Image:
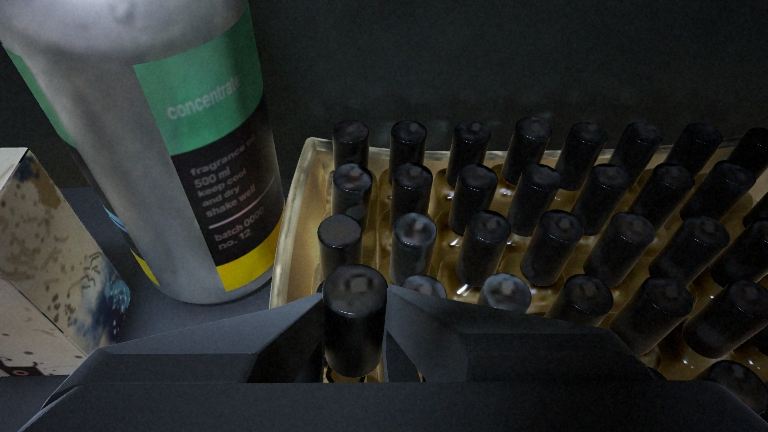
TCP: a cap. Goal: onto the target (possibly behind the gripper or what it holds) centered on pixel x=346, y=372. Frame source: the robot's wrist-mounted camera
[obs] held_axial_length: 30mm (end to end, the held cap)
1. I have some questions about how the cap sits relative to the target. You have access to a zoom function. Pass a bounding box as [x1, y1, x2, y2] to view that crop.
[280, 250, 440, 410]
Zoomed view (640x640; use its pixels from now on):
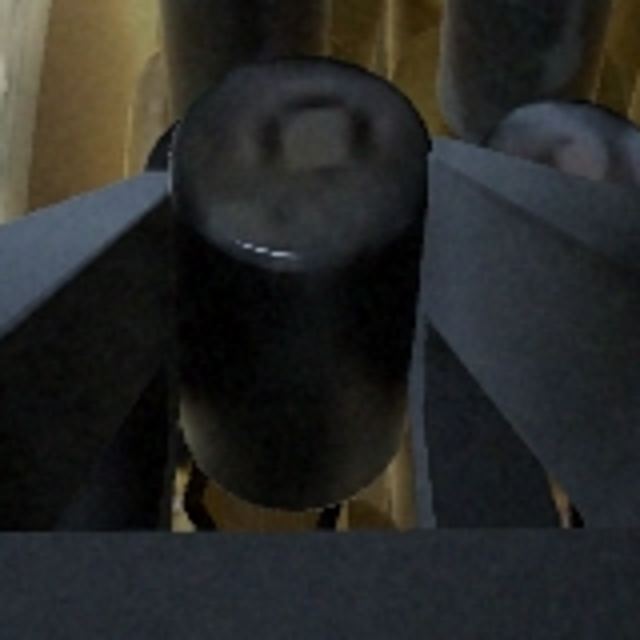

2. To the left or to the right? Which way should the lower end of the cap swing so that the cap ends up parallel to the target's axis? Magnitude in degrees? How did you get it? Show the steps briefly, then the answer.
Lower end at [295, 411]
20 mm back along its center line: [300, 244]
If it were straight, that would be at [292, 272]
The difference has a component of 9.6 px to the right
At about 16.25 px/mm, that's 9.6 / 16.25 = 0.6 mm
Its back end leans asin(0.6 / 20) = 2° that way, so its lower end points to the left
So: right, 2°

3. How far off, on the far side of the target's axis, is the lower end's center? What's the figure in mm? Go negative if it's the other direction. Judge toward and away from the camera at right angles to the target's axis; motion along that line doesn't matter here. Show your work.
Lower end at [295, 411], target at [264, 490]
Gap along the axis ≈ 6.6 mm
Pushed straight on, it lands at [296, 451]
Its miss has a component of 37.5 px further from the camera
Scale that way ≈ 13.53 px/mm
Offset = 37.5 / 13.53 = 2.8 mm
So: 2.8

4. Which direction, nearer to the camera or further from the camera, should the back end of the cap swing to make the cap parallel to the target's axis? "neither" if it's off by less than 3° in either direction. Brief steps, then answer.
If it were straight, the cap would be seen about 24° from end-on
It's seen about 30° from end-on
Its back end leans 30 - 24 = 6° further from the camera, so its lower end points nearer to the camera
So: nearer
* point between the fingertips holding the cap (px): [295, 248]
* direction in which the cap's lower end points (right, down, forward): [-0.06, 0.72, 0.69]
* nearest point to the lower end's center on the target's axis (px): [262, 452]
